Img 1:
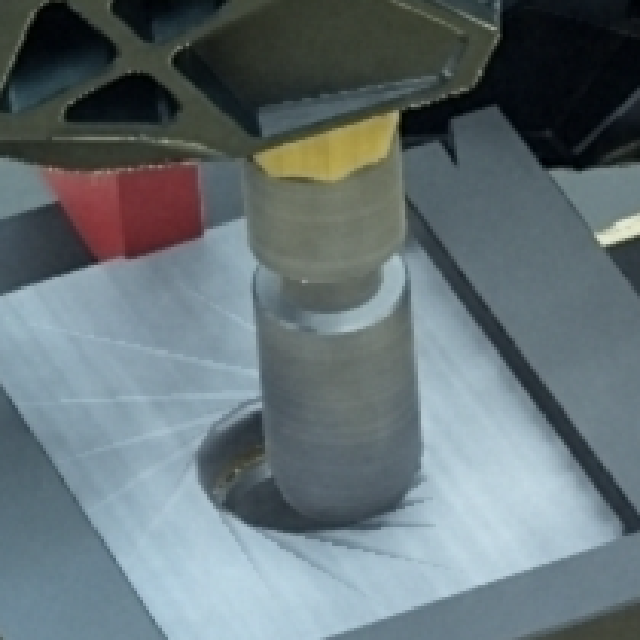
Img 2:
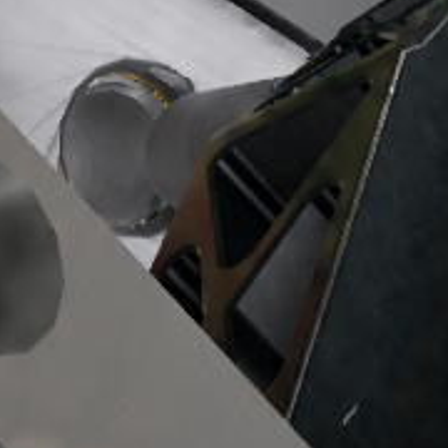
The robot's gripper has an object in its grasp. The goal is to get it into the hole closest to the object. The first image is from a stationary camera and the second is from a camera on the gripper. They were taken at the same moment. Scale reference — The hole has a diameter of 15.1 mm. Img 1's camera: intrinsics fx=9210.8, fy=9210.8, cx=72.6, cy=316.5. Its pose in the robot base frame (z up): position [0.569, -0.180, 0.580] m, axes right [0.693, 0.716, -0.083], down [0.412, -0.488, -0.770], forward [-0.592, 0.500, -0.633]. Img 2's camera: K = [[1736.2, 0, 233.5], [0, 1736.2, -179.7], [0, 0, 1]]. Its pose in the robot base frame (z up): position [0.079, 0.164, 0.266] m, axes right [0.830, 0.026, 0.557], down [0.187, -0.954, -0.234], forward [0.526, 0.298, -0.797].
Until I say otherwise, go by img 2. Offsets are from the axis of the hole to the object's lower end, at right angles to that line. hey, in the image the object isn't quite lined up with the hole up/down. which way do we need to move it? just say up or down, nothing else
up

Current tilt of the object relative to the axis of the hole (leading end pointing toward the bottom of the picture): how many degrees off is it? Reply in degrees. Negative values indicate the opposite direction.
0

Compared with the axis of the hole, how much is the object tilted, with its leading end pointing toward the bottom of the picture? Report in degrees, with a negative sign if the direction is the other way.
0

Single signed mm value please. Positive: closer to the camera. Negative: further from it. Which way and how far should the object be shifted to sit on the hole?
4.7

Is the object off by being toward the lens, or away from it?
Away from the lens, 4.7 mm.
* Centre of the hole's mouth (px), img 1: (308, 459)
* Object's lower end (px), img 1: (347, 481)
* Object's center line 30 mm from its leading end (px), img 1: (322, 180)
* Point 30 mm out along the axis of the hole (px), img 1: (281, 156)
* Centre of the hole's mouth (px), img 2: (138, 147)
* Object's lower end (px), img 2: (186, 157)
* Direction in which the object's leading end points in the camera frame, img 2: [-0.56, 0.23, 0.79]
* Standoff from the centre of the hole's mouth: 0.9 mm
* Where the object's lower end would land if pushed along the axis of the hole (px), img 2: (181, 157)
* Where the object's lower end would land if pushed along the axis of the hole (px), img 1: (347, 490)

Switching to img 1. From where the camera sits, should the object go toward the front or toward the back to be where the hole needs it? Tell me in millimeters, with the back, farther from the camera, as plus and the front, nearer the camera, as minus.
+4.1 mm

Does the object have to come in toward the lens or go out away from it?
out
